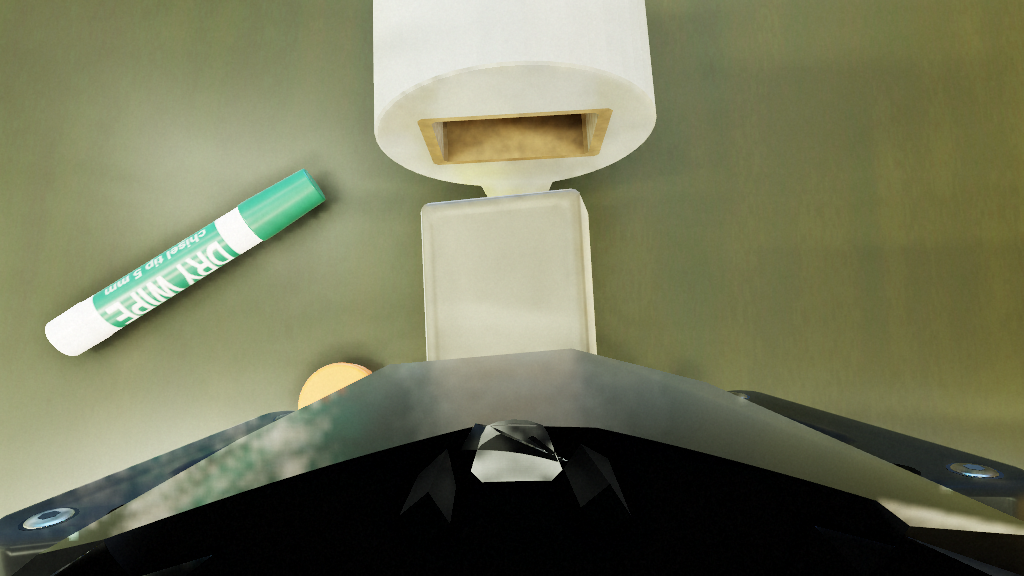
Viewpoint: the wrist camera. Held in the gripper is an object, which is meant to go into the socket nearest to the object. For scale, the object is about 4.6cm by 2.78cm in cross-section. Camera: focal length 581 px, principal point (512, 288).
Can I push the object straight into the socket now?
Not yet. Swing the object's back end 6° to the near side, pivoting on its leading end. Turn it 11° clockwise, as seen from its back end. Shift the object 3.5 mm right and 2.6 mm to the near side. Then slide it straight in.
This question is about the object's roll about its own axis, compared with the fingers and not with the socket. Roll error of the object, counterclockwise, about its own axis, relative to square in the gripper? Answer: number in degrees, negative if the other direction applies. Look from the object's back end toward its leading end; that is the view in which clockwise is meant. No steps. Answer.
12
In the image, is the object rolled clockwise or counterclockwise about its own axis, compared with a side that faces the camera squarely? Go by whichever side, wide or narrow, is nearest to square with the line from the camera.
counterclockwise
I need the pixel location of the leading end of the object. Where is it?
(507, 205)
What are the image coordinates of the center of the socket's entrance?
(515, 139)
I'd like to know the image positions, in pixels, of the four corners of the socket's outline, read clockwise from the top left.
(430, 122), (599, 112), (588, 153), (444, 162)
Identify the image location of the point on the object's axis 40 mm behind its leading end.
(514, 338)
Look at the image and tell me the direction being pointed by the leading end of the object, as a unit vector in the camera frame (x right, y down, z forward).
[-0.05, -1.00, 0.07]
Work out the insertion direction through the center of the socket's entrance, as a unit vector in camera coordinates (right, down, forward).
[-0.05, -0.98, 0.17]
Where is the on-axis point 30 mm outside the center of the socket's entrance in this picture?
(521, 235)
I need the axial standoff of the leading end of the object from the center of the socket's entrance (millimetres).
19.8 mm
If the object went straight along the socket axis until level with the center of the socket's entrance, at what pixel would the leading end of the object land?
(504, 143)
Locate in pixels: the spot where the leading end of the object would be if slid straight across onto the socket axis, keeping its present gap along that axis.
(519, 201)
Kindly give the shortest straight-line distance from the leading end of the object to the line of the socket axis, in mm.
4.3 mm
